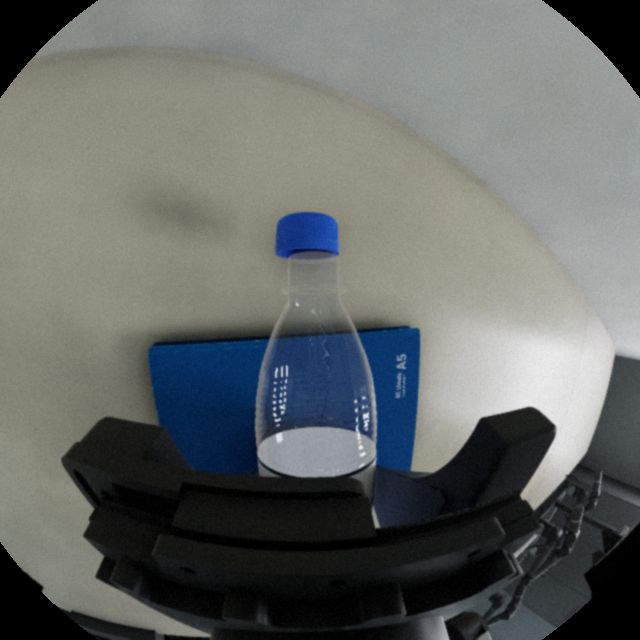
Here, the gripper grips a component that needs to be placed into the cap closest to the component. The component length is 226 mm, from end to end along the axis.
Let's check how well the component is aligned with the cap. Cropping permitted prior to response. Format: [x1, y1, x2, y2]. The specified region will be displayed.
[170, 190, 430, 450]
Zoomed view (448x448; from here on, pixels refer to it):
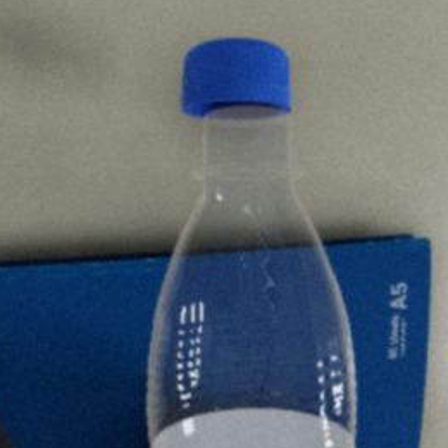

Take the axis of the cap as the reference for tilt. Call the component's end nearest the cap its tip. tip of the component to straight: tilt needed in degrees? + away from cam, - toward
-4°

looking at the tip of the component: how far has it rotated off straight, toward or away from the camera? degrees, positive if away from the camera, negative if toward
+4°

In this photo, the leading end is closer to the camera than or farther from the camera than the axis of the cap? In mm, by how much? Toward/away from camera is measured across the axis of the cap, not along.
Can't tell exactly from this view: probably between 6 mm closer and 5 mm farther. A closer look or another angle would help.

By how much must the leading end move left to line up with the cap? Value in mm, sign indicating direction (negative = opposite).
+3

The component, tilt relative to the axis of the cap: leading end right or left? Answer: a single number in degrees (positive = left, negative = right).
+1

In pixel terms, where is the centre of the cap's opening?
(236, 110)

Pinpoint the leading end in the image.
(247, 117)

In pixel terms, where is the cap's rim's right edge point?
(282, 110)

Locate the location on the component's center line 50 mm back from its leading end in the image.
(249, 289)

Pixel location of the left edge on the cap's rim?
(190, 111)

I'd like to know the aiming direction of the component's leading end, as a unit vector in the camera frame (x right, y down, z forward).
[-0.02, -1.00, 0.03]

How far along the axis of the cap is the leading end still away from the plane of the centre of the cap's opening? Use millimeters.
1 mm

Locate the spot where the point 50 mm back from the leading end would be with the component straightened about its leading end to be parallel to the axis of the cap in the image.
(247, 287)

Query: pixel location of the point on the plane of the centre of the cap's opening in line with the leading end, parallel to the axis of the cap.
(247, 112)
